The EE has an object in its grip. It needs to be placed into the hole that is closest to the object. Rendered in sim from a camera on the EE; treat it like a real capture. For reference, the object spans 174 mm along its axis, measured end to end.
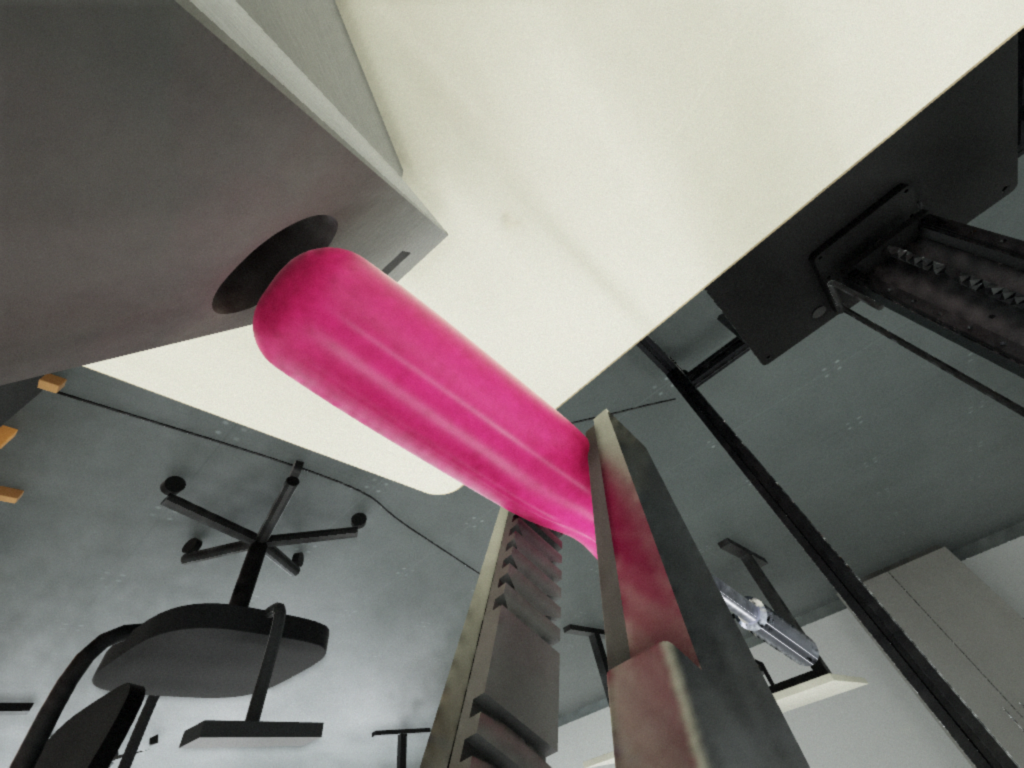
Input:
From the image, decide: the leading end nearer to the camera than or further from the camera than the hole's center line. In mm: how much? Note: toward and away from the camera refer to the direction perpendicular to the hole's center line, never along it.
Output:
3.1 mm nearer
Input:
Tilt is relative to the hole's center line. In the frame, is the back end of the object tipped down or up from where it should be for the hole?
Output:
up
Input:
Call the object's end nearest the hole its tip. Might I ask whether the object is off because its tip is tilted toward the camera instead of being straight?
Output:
Yes
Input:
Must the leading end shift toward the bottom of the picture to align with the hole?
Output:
No
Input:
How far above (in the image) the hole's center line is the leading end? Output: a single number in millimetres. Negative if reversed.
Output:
-1.9
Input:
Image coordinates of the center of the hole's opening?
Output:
[280, 265]
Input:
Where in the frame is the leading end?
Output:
[275, 278]
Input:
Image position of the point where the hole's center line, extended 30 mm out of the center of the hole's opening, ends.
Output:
[417, 402]
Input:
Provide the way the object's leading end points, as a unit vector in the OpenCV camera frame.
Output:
[-0.73, -0.57, -0.37]
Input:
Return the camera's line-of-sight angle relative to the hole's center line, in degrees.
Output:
73
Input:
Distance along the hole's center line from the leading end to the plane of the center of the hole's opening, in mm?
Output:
1.9 mm
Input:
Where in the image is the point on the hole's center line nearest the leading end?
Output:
[289, 275]
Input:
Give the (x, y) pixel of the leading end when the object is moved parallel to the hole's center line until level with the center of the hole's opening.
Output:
[264, 268]
